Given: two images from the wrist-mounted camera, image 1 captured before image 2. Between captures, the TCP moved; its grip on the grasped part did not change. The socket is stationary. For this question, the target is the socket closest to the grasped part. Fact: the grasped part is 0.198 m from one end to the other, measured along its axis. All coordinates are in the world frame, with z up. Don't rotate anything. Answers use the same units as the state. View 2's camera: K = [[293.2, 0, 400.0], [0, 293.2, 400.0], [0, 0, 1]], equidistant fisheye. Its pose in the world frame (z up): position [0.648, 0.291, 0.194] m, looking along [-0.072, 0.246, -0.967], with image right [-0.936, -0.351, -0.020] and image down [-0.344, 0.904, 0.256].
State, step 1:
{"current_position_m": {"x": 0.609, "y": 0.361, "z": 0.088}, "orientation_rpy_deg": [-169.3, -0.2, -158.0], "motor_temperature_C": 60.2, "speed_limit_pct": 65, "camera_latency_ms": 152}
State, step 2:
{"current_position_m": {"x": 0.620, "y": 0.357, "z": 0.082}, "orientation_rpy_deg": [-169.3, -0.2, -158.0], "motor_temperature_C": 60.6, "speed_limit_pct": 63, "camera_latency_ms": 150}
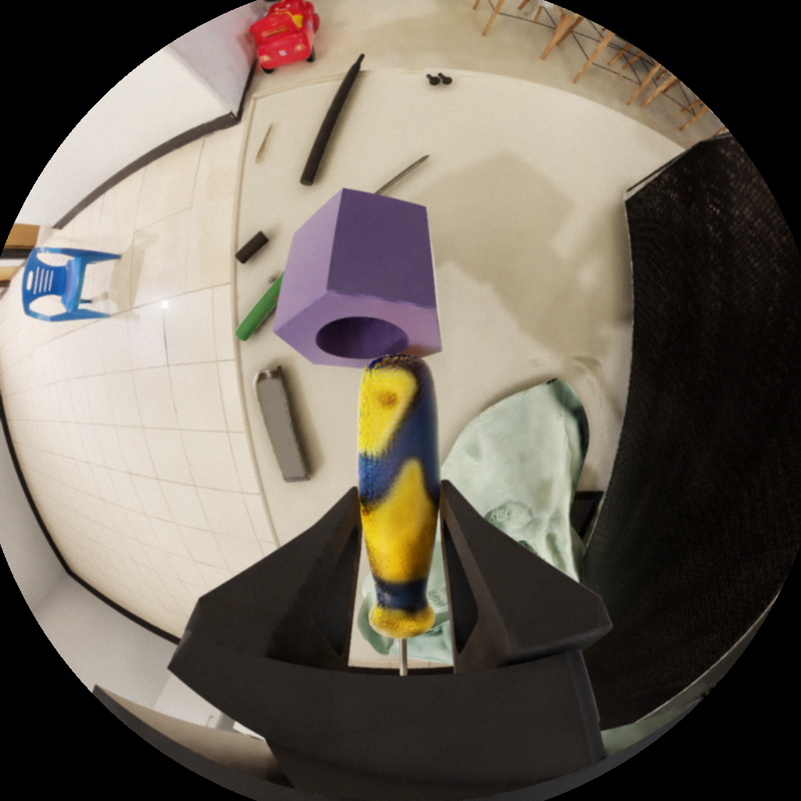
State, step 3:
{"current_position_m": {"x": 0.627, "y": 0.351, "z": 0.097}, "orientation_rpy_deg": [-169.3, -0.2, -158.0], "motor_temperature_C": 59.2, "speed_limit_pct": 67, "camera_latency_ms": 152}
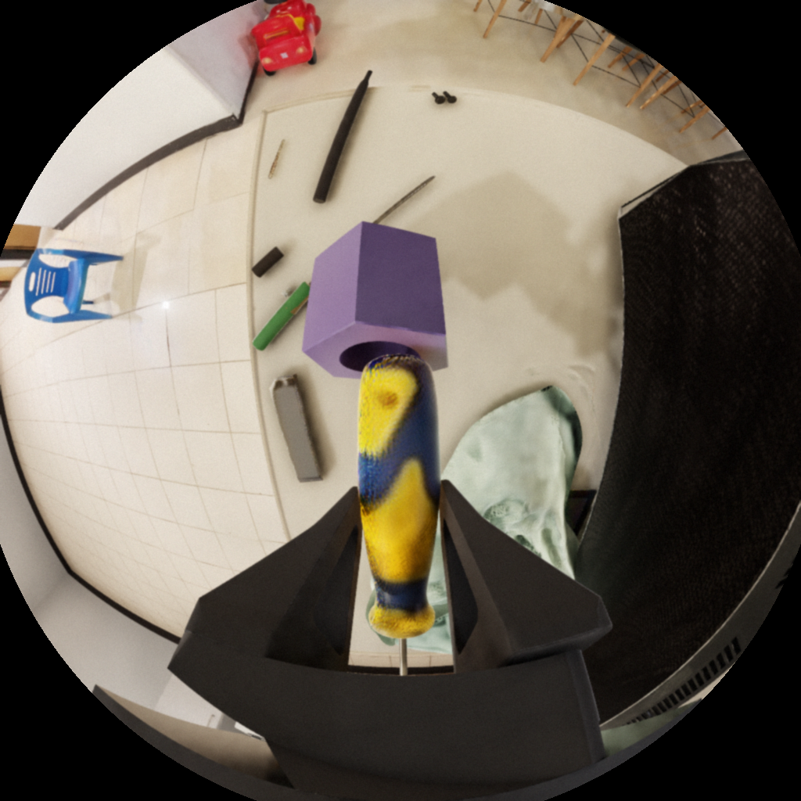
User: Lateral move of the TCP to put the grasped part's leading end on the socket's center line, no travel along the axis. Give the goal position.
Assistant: {"x": 0.633, "y": 0.354, "z": 0.095}
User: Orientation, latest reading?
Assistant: [-169.3, -0.2, -158.0]
